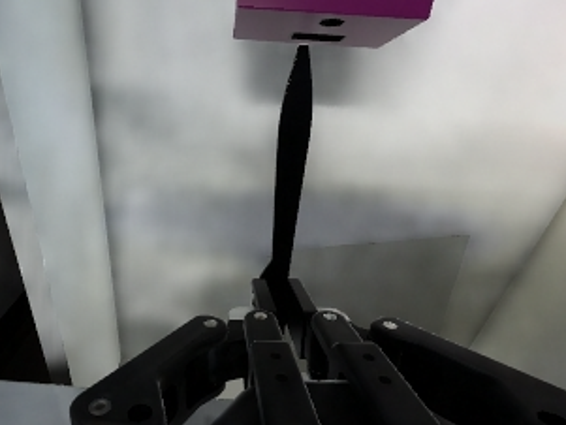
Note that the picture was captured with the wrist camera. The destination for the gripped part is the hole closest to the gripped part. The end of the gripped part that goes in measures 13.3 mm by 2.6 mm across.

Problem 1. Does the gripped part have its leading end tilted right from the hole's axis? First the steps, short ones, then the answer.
Leading end at (303, 45)
50 mm back along its center line: (290, 177)
If it were straight, that would be at (284, 177)
The difference has a component of 6.4 px right
At about 2.36 px/mm, that's 6.4 / 2.36 = 2.7 mm
Its back end leans asin(2.7 / 50) = 3° that way, so its leading end points left
=> No
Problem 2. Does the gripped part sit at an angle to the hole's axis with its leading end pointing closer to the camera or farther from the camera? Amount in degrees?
Closer, 2 degrees
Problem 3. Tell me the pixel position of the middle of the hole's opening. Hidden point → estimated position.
(317, 37)
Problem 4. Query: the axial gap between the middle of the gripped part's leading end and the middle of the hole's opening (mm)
3.2 mm
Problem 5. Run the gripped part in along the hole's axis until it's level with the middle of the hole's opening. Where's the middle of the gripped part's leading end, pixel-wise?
(304, 36)
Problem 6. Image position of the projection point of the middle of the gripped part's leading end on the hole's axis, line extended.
(315, 47)
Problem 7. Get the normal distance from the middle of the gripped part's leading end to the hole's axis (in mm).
5.0 mm
